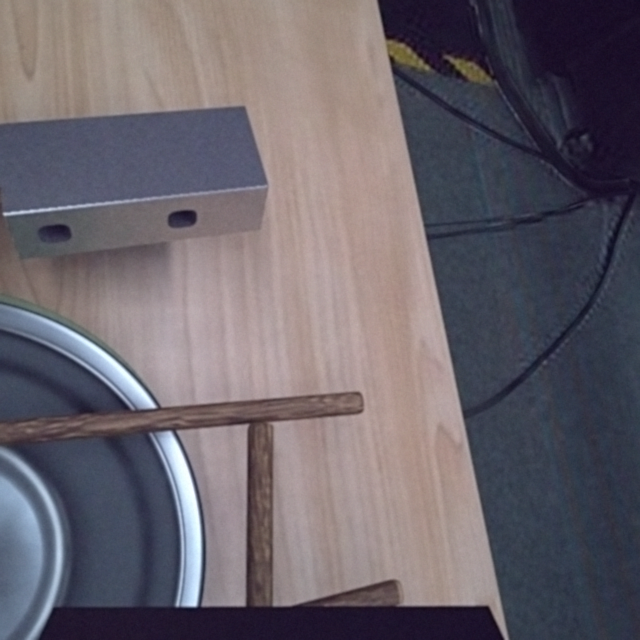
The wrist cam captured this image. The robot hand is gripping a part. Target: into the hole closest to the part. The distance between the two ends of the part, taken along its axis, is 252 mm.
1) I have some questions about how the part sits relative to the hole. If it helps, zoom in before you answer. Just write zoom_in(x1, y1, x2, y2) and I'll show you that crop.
zoom_in(20, 170, 410, 560)
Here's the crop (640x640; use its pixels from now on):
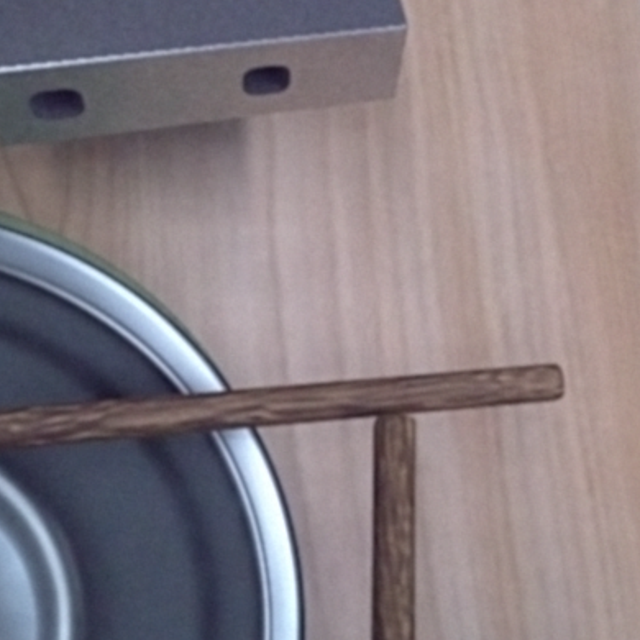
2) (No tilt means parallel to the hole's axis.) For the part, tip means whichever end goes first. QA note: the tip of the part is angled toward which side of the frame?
Right
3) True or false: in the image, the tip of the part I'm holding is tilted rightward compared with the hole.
True
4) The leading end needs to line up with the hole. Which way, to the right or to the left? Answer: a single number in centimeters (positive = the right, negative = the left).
-0.85
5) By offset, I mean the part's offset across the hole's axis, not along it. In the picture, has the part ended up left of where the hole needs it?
No
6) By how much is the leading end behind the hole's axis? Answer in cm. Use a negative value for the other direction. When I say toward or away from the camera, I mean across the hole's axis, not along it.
0.99
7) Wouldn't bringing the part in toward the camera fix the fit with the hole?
Yes
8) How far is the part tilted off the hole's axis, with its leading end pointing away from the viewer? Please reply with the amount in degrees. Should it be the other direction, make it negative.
1
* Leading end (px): (394, 419)
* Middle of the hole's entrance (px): (266, 80)
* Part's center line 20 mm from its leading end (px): (393, 534)
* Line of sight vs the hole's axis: 54 degrees
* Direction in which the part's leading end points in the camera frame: [-0.03, -0.89, 0.45]
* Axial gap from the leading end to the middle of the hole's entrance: 6.89 cm
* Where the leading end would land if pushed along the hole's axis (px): (316, 100)
